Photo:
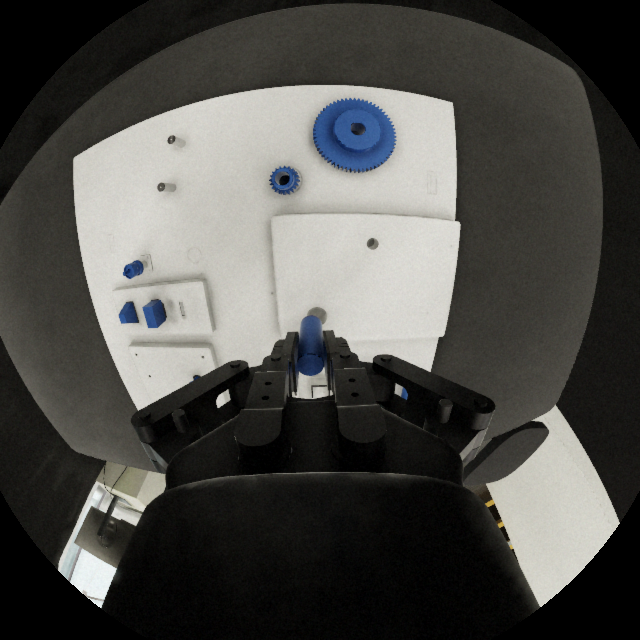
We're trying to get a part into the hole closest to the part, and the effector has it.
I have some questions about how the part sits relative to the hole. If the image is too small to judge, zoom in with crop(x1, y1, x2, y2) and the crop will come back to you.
crop(280, 280, 390, 390)
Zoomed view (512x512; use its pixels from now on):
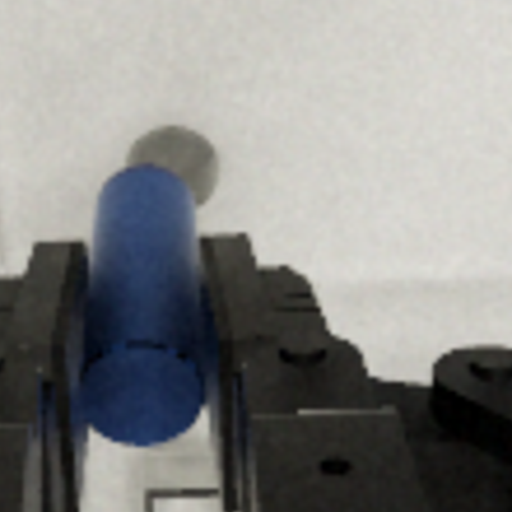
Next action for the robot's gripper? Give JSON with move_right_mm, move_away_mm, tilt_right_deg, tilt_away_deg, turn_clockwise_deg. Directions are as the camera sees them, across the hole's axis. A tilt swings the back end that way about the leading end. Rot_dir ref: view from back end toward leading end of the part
{"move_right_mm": 4.4, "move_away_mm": 2.9, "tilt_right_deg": 0, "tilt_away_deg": -1, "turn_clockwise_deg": 0}
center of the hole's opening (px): x=172, y=171
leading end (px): x=145, y=208
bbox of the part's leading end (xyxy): [95, 163, 195, 252]
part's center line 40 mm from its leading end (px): x=142, y=352
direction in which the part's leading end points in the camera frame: [-0.02, -0.44, 0.90]
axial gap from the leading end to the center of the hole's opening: 20.9 mm
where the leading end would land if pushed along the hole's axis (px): x=147, y=155
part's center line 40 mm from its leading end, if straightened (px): x=140, y=346
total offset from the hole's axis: 5.3 mm
